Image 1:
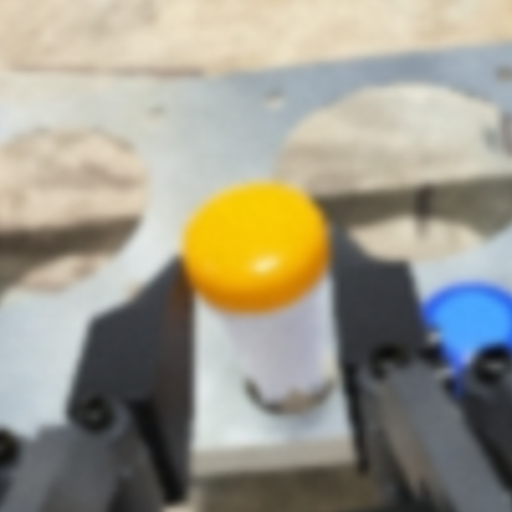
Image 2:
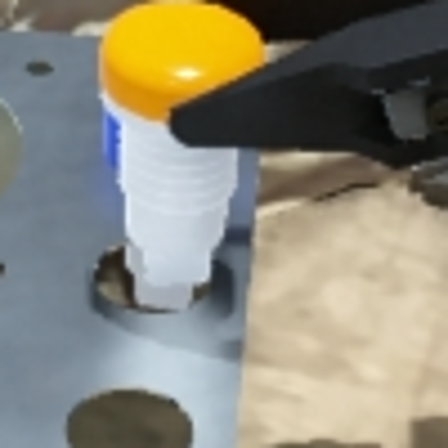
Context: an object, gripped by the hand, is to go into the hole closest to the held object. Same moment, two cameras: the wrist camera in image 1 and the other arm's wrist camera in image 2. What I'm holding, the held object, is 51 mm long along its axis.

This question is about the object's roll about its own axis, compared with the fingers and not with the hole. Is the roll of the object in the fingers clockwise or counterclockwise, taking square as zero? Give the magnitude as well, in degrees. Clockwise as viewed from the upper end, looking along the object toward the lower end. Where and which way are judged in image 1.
7.8 deg counterclockwise

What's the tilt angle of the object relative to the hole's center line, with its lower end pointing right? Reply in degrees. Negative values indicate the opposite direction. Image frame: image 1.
1.1

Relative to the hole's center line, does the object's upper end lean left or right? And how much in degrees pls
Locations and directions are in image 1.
1.1 deg left

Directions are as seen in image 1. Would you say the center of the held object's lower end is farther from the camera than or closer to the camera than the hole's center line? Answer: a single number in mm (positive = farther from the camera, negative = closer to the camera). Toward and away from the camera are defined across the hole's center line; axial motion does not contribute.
-4

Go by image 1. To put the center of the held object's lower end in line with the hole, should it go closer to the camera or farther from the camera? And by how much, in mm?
4 mm farther

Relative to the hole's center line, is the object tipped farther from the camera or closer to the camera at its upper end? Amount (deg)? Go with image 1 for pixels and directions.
0.1 deg closer
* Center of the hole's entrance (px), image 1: (291, 375)
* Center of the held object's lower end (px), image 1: (290, 380)
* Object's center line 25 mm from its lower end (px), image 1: (271, 310)
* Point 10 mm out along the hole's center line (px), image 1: (285, 348)
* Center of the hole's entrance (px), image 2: (153, 275)
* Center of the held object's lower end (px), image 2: (173, 264)
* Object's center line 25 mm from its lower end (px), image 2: (178, 153)
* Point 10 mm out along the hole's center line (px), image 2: (154, 232)
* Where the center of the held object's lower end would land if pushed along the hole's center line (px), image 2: (172, 276)
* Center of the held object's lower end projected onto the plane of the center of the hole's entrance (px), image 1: (291, 388)
